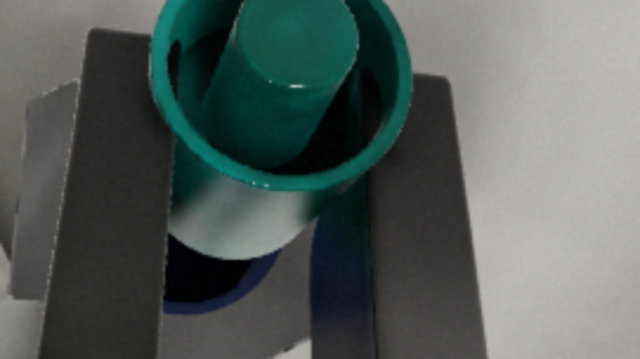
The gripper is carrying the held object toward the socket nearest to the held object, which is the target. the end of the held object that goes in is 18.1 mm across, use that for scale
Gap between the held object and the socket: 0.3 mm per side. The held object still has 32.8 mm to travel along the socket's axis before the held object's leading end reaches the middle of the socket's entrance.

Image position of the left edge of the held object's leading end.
x=139, y=168
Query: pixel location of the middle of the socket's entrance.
x=185, y=209
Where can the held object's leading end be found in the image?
x=230, y=172
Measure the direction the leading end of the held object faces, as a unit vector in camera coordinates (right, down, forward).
[-0.16, 0.48, 0.86]
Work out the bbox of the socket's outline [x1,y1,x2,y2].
[93, 117, 276, 303]
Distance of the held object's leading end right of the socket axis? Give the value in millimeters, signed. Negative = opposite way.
1.9
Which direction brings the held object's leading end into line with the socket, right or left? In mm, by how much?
left, 1.9 mm
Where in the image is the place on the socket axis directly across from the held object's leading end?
x=208, y=167
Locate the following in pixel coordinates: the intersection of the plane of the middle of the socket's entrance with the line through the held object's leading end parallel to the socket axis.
x=203, y=213
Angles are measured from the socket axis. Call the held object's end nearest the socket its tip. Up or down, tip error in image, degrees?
Down 13°
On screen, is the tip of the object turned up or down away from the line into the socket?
down
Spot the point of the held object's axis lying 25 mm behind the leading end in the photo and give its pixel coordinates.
x=290, y=49
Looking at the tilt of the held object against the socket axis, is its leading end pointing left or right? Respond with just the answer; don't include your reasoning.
left
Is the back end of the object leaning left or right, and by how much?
Right, 5°
